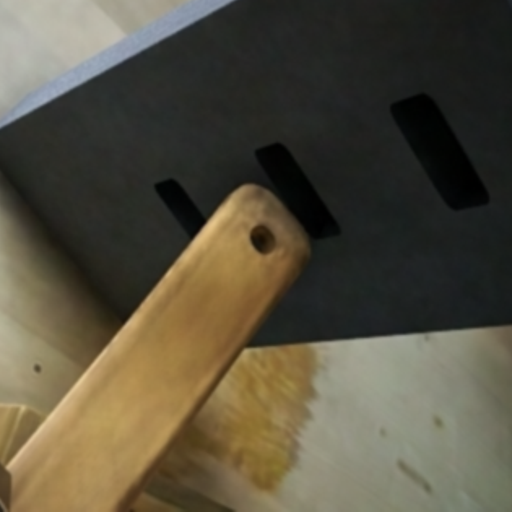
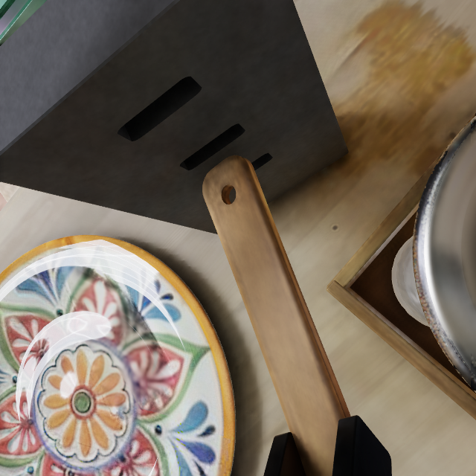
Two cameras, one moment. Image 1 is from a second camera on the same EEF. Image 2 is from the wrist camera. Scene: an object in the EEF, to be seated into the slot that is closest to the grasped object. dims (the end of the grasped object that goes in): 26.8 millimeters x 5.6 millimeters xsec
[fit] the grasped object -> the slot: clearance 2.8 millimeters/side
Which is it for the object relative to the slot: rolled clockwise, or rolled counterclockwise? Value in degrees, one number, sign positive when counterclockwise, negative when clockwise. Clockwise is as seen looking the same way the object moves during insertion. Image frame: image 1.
+15

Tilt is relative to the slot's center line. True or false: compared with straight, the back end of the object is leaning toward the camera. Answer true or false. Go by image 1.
true

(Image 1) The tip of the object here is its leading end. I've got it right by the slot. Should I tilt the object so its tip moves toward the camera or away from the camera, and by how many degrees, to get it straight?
Tip toward the camera, 7°
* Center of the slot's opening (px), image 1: (297, 192)
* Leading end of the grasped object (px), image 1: (280, 213)
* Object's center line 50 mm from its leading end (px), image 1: (190, 326)
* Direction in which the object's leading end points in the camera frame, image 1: [0.55, -0.55, 0.63]
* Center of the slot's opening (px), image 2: (212, 148)
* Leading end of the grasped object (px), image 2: (221, 166)
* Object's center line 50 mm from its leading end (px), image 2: (260, 269)
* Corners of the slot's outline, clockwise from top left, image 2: (177, 165), (237, 122), (246, 131), (189, 171)
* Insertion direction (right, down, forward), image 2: [-0.44, -0.86, 0.26]
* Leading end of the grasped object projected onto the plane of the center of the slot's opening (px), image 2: (212, 149)
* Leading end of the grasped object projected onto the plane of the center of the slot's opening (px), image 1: (295, 192)
